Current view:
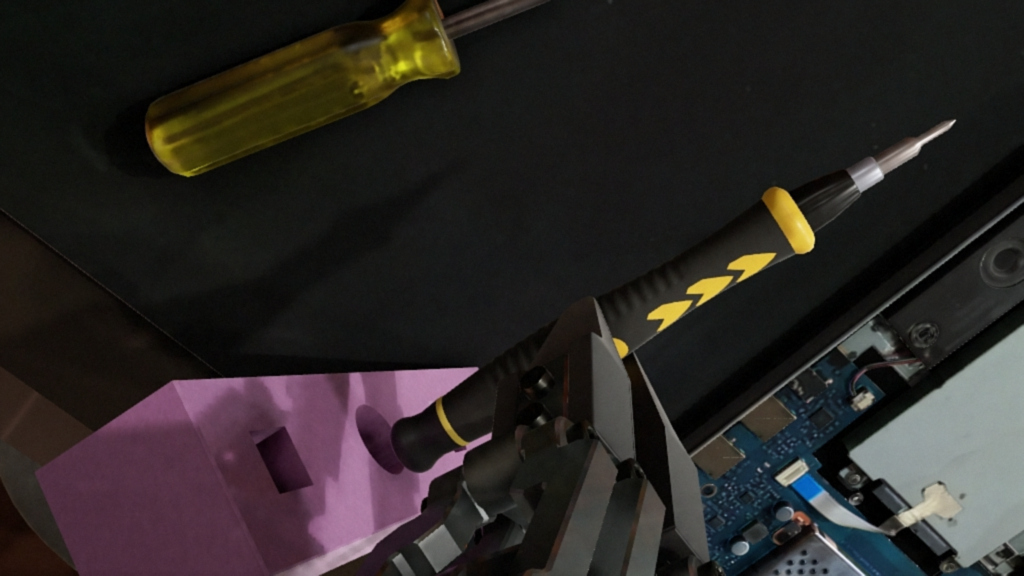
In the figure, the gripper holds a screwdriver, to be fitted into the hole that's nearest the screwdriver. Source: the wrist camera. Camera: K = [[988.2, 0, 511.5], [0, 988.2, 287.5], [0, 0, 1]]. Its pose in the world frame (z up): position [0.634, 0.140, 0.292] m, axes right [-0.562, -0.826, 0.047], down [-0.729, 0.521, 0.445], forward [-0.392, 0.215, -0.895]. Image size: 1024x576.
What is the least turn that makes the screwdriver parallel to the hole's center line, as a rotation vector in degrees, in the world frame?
[1, 0, 0]
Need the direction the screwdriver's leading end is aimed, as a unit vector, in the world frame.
[0.00, 1.00, -0.01]
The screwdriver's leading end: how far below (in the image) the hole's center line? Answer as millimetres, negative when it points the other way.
5.0
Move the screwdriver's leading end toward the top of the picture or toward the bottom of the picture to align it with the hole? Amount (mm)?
5.0 mm up
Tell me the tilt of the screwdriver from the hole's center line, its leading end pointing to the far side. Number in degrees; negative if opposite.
1
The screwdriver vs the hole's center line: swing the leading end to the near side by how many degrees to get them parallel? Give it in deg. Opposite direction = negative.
1
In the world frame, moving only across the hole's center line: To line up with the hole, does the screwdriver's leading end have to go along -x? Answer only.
no
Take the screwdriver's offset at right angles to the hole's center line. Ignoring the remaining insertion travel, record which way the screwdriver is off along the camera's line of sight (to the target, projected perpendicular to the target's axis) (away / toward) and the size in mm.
Toward, 4.5 mm
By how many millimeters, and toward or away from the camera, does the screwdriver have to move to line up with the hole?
4.5 mm away from the camera.
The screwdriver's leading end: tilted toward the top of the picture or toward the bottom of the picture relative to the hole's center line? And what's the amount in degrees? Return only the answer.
0 degrees
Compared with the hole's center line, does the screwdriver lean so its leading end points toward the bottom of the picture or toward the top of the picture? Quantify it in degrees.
0 degrees
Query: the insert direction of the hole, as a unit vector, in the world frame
[0.00, 1.00, 0.00]
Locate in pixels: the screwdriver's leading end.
(402, 451)
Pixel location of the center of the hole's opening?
(380, 439)
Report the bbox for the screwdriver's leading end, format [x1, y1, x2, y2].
[385, 427, 418, 476]
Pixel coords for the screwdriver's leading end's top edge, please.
(388, 428)
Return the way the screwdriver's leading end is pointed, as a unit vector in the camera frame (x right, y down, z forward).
[-0.82, 0.52, 0.23]
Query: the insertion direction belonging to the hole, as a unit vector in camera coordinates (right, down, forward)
[-0.83, 0.52, 0.22]
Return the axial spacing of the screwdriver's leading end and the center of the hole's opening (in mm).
5.0
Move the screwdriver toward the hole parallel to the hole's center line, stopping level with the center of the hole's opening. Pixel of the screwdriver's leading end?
(384, 462)
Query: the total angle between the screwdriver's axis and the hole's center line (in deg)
1
